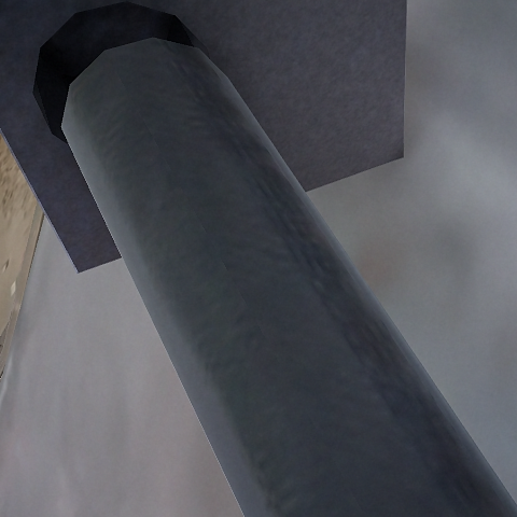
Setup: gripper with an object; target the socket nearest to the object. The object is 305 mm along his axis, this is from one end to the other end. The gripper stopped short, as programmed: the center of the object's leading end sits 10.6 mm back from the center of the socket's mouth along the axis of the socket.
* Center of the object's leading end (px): (152,118)
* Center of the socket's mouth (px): (129,91)
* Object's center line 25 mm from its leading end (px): (199,200)
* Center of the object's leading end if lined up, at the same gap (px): (142,122)
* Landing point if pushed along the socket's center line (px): (138,88)
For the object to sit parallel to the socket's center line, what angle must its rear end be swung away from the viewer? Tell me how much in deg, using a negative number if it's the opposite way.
-2
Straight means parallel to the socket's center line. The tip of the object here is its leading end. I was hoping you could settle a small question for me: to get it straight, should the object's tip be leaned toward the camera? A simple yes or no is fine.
No
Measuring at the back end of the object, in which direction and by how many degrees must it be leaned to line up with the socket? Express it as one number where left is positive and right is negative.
+4°
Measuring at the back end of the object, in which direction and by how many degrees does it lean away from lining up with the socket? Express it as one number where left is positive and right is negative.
-4°
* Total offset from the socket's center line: 0.002 m
